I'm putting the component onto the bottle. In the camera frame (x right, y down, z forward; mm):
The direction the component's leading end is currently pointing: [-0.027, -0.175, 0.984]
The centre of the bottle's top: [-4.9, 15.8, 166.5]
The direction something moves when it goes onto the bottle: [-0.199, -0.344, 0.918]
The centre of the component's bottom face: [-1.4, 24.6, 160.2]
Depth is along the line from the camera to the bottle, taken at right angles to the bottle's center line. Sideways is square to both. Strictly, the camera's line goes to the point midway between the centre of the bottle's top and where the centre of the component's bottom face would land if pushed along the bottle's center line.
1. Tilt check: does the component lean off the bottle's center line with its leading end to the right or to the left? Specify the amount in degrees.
Right, 6°
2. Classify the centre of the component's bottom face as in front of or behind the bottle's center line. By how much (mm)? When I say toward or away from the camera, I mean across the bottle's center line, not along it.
Behind, 6.3 mm
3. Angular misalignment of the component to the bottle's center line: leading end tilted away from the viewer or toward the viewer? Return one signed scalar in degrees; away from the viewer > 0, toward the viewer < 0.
13
